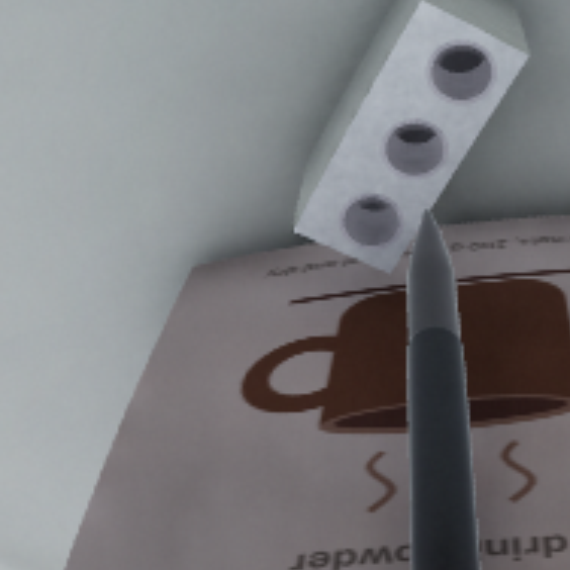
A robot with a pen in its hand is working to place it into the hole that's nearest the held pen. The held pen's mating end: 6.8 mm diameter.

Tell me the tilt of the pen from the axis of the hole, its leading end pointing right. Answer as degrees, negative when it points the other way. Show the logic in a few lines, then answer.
Leading end at (427, 209)
50 mm back along its center line: (435, 383)
If it were straight, that would be at (427, 367)
The difference has a component of 8.7 px right
At about 6.76 px/mm, that's 8.7 / 6.76 = 1.3 mm
Its back end leans asin(1.3 / 50) = 1° that way, so its leading end points left
Final answer: -1
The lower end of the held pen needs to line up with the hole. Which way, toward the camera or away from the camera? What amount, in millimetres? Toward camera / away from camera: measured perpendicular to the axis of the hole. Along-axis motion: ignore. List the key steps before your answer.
Leading end at (427, 209), hole at (414, 149)
Gap along the axis ≈ 21.7 mm
Pushed straight in, it lands at (426, 161)
Its miss has a component of 12.1 px away from the camera
Scale that way ≈ 4.34 px/mm
Offset = 12.1 / 4.34 = 2.8 mm
Final answer: Toward, 2.8 mm
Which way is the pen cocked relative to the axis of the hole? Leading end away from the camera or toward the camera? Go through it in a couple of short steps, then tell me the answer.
If it were straight, the pen would be seen about 28° from end-on
It's seen about 31° from end-on
Its back end leans 31 - 28 = 3° away from the camera, so its leading end points toward the camera
Final answer: Toward
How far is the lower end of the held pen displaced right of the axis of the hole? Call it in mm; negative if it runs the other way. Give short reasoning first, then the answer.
Leading end at (427, 209), hole at (414, 149)
Gap along the axis ≈ 21.7 mm
Pushed straight in, it lands at (426, 161)
Its miss has a component of 12.4 px right
Scale that way ≈ 4.89 px/mm
Offset = 12.4 / 4.89 = 2.5 mm
Final answer: 2.5
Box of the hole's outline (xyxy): [385, 123, 443, 175]
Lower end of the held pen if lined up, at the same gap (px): (413, 196)
